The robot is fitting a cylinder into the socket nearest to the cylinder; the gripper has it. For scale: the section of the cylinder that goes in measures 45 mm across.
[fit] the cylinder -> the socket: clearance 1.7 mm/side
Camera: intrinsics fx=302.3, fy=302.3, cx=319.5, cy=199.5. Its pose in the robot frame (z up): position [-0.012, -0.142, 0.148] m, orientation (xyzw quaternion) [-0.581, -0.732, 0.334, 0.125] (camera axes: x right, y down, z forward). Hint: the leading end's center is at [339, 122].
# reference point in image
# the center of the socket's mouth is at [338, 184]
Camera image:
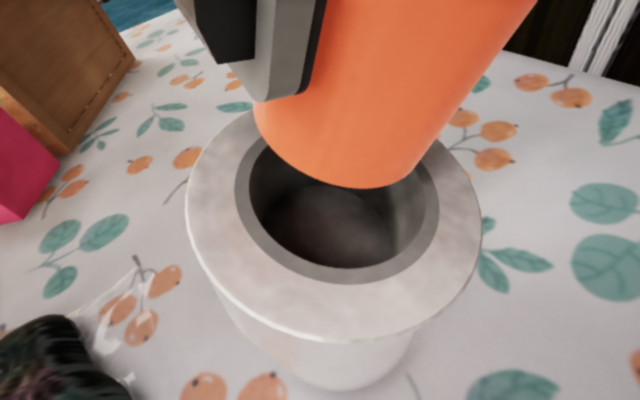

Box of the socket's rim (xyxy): [248, 124, 425, 268]
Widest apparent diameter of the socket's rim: 179 px
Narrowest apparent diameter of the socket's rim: 140 px
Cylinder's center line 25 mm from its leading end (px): [374, 24]
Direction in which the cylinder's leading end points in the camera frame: [-0.22, 0.55, 0.80]
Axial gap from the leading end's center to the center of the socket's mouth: 12.0 mm
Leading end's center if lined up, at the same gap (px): [346, 154]
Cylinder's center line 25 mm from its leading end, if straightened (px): [358, 21]
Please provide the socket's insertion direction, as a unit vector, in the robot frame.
[0.00, -0.32, -0.95]
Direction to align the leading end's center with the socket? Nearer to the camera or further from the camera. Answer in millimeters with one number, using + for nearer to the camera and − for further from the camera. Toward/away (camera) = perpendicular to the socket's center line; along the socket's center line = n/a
10.9
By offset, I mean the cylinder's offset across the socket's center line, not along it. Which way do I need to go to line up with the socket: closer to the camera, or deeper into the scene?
Closer to the camera.
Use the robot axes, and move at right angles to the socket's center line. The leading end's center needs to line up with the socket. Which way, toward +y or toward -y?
+y
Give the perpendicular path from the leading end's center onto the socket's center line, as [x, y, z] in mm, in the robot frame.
[10.4, 4.3, -1.5]
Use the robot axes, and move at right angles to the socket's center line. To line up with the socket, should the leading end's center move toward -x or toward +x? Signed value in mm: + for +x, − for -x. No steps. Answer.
10.4
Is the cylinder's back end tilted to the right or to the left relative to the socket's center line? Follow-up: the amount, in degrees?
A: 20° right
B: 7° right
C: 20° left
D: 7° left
B
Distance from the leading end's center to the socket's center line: 11.4 mm
